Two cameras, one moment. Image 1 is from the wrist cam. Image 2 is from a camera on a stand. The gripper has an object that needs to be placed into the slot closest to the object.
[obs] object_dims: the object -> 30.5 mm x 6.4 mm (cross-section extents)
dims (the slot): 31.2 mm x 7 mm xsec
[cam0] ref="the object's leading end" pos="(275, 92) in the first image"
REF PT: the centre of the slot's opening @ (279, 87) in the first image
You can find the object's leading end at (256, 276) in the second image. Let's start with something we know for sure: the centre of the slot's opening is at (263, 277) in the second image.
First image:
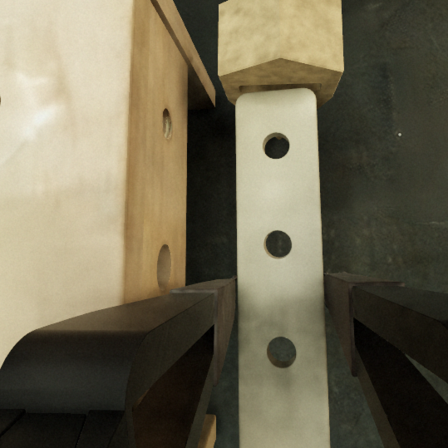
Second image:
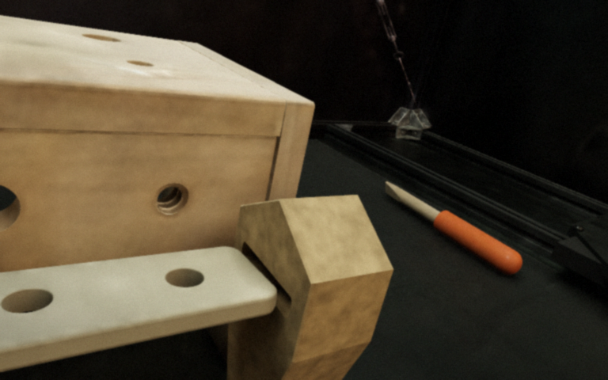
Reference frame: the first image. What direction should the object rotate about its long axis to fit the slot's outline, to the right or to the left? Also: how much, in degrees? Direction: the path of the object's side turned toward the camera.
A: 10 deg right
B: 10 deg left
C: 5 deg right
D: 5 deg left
C
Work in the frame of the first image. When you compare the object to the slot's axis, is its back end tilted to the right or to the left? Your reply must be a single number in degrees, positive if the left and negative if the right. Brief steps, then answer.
Leading end at (275, 92)
50 mm back along its center line: (279, 223)
If it were straight, that would be at (277, 223)
The difference has a component of 2.0 px to the right
At about 2.76 px/mm, that's 2.0 / 2.76 = 0.7 mm
Its back end leans asin(0.7 / 50) = 1° that way, so its leading end points to the left
=> -1
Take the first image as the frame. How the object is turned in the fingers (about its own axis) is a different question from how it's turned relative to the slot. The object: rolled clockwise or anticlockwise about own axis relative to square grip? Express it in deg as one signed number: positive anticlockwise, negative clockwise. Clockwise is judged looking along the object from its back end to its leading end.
5
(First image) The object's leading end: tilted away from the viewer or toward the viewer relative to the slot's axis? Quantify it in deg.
0 deg
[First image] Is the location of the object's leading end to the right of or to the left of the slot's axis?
Left
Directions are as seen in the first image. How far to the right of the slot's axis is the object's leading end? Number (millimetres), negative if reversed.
-1.6
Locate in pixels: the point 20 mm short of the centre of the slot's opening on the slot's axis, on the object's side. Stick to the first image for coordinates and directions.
(280, 138)
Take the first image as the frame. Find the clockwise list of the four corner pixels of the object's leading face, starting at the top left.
(239, 91), (312, 86), (311, 92), (242, 97)
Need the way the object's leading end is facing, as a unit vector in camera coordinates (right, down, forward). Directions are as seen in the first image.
[-0.01, -0.99, 0.14]
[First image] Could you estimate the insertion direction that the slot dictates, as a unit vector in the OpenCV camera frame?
[0.00, -0.99, 0.14]
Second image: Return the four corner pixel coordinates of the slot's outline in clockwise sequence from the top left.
(243, 239), (292, 299), (287, 320), (240, 259)
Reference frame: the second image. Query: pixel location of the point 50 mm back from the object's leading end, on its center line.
(64, 307)
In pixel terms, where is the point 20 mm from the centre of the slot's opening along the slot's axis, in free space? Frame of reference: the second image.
(197, 287)
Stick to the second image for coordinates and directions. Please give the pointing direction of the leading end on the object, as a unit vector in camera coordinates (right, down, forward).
[0.83, -0.04, 0.56]
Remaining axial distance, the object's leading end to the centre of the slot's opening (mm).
1.4 mm
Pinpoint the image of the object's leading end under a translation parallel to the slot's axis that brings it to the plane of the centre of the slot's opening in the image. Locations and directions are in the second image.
(261, 275)
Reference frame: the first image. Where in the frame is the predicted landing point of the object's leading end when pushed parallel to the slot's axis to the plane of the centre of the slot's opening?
(275, 88)
